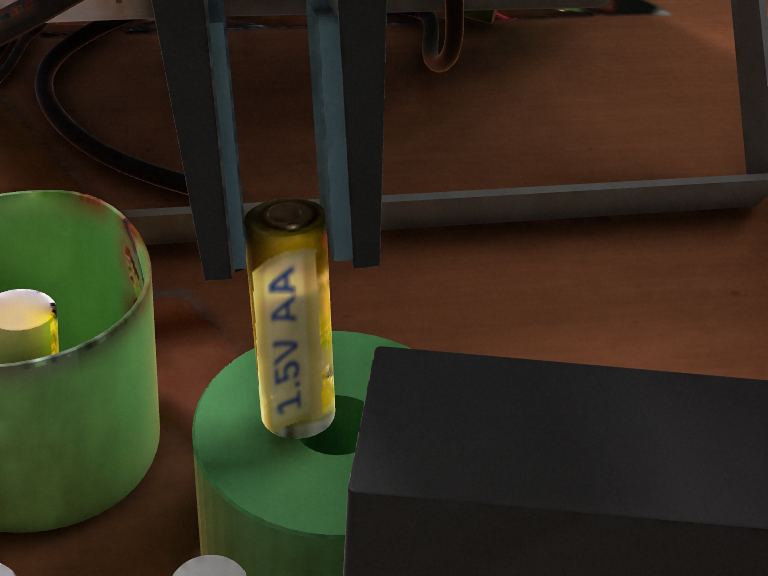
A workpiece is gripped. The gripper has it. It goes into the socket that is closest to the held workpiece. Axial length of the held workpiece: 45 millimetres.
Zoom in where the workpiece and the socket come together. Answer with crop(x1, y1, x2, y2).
crop(150, 140, 500, 490)
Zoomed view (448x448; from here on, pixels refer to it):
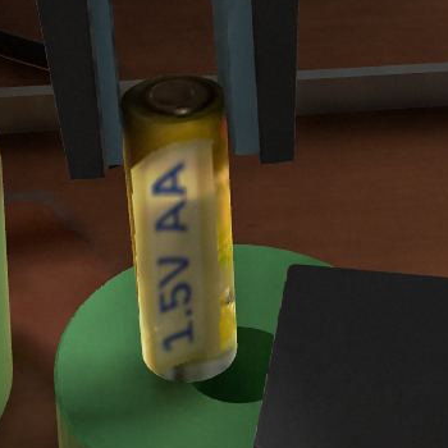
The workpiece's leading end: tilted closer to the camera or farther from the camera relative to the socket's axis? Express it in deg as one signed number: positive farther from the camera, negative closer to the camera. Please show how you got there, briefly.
If it were straight, the workpiece would be seen about 44° from end-on
It's seen about 50° from end-on
Its top leans 50 - 44 = 6° farther from the camera, so its leading end points closer to the camera
Answer: -6
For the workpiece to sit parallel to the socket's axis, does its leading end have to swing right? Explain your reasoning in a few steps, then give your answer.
Leading end at (190, 352)
30 mm back along its center line: (177, 186)
If it were straight, that would be at (192, 198)
The difference has a component of 15.5 px left
At about 7.27 px/mm, that's 15.5 / 7.27 = 2.1 mm
Its top leans asin(2.1 / 30) = 4° that way, so its leading end points right
Answer: No
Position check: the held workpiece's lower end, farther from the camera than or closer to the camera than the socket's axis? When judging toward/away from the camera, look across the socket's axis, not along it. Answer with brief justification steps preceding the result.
Leading end at (190, 352), socket at (238, 361)
Gap along the axis ≈ 3.8 mm
Pushed straight in, it lands at (189, 370)
Its miss has a component of 9.6 px closer to the camera
Scale that way ≈ 4.75 px/mm
Offset = 9.6 / 4.75 = 2.0 mm
Answer: Closer
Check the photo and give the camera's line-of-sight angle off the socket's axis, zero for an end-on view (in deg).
44 deg
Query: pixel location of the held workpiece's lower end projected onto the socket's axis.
(239, 344)
